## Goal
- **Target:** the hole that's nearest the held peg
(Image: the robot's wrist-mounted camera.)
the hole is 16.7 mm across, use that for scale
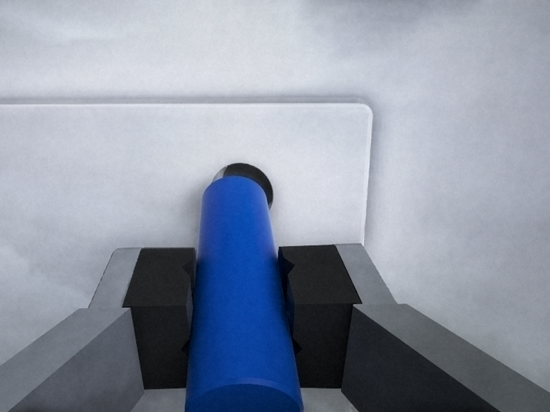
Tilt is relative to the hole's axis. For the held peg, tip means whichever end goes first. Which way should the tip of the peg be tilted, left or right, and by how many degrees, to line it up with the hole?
Right, 13 degrees
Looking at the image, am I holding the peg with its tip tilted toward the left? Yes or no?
Yes
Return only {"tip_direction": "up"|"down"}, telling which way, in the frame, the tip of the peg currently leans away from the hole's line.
{"tip_direction": "up"}
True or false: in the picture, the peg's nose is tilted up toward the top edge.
True
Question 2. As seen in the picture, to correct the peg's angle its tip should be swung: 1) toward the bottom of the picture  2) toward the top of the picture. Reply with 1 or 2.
1
